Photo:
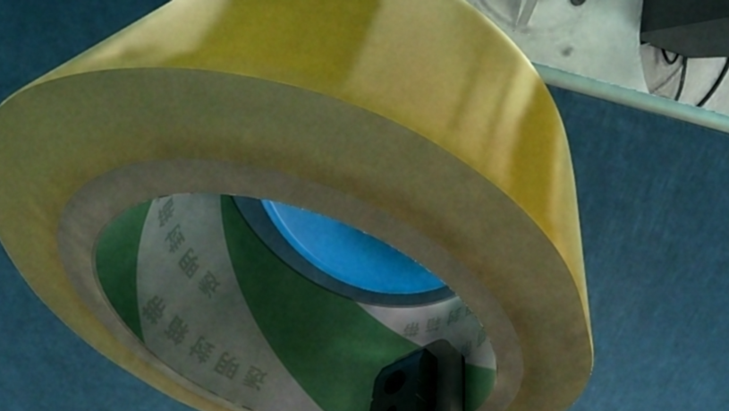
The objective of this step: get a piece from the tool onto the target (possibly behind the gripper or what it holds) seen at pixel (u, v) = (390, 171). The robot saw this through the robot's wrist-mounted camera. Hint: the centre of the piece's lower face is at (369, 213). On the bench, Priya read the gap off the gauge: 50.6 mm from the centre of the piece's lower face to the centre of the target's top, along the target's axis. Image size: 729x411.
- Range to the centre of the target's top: 16.4 cm
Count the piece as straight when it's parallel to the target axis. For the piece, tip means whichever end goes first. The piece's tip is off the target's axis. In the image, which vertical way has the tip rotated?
Up
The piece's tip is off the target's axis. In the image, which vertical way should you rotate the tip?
Down
